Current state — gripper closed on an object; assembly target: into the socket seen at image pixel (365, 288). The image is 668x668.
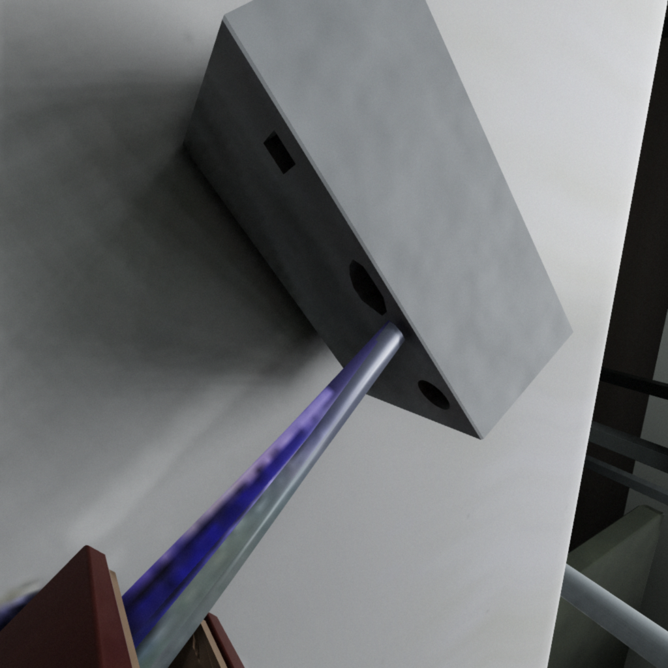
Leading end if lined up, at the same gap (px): [361, 292]
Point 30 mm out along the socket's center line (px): [246, 392]
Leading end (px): [396, 331]
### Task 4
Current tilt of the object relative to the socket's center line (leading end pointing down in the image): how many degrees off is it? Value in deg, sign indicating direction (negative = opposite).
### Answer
-5
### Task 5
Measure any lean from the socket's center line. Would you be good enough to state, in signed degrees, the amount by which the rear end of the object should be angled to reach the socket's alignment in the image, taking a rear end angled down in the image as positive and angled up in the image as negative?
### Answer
-5°
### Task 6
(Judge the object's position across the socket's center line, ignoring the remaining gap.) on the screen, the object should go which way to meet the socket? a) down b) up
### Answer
b
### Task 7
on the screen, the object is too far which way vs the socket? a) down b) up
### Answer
a
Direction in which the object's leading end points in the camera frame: [0.64, -0.70, 0.31]
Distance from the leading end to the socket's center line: 10.1 mm
